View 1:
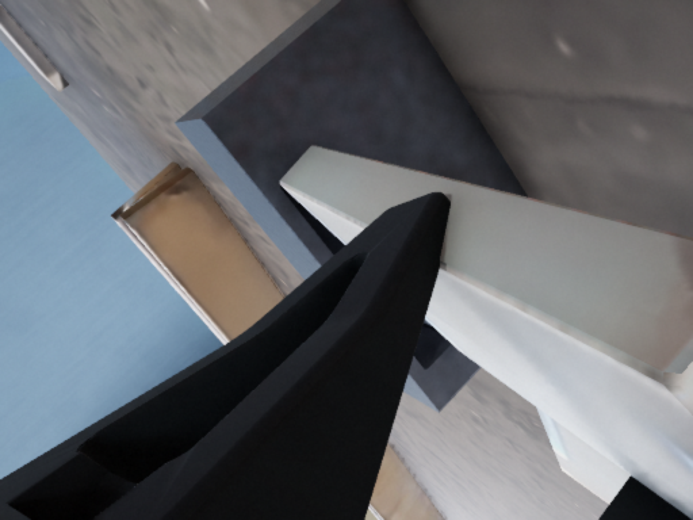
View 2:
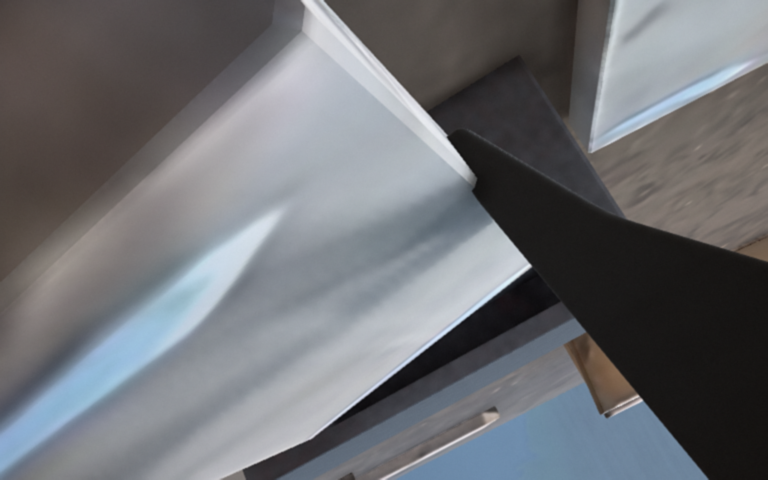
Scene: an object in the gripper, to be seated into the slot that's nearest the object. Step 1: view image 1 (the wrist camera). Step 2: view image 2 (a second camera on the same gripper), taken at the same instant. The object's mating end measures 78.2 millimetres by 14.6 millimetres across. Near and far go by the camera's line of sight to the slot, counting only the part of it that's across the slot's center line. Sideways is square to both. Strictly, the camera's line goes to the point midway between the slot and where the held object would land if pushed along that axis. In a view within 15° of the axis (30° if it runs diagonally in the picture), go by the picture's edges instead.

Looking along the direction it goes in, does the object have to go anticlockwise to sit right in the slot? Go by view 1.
No

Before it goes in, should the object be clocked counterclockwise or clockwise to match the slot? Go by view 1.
clockwise

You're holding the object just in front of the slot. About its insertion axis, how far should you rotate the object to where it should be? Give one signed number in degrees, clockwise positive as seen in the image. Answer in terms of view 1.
+8°

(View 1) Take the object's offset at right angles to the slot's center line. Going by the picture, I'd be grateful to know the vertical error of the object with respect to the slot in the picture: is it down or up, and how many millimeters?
Up, 6 mm

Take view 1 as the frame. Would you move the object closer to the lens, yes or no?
No

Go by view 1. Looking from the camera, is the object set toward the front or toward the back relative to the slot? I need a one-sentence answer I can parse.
It is set toward the front.

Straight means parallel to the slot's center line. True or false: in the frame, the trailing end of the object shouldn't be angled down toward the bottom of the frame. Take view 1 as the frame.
True

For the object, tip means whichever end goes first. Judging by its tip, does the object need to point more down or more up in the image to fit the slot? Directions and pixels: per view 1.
down

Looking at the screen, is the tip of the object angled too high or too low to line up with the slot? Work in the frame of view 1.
Too high

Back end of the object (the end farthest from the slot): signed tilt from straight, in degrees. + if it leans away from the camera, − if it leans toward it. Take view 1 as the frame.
-7°

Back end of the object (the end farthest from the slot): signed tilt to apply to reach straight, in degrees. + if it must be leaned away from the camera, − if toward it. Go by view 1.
7°
